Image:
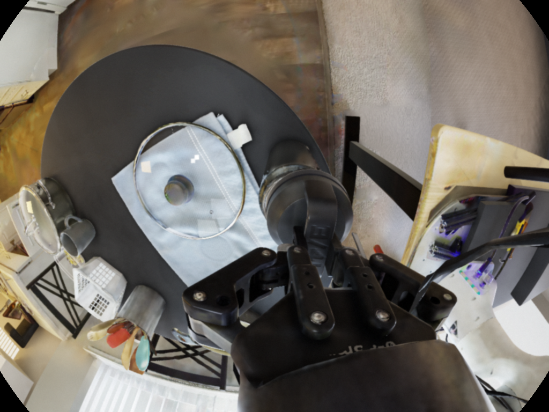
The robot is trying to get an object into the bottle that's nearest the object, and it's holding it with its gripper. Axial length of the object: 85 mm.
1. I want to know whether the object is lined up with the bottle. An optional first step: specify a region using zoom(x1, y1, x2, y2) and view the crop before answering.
zoom(240, 120, 400, 280)
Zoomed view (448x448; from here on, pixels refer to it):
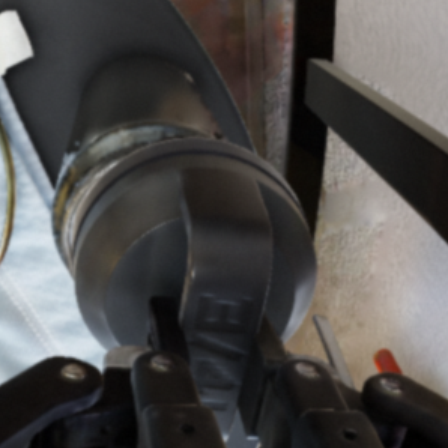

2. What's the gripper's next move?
Move the object 11.8 mm left and 10.2 mm farther from the camera. Then guide it straight in.
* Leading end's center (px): (185,222)
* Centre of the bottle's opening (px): (157,243)
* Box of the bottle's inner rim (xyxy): [67, 157, 246, 318]
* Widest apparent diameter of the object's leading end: 182 px
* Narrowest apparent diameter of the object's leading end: 164 px
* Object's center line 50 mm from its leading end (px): (198,295)
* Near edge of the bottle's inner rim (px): (142,157)
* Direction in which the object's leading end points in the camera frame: [0.05, -0.45, 0.89]
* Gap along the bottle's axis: 7.4 mm
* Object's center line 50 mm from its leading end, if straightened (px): (200,293)
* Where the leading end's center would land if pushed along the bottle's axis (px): (183,214)
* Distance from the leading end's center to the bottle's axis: 15.6 mm
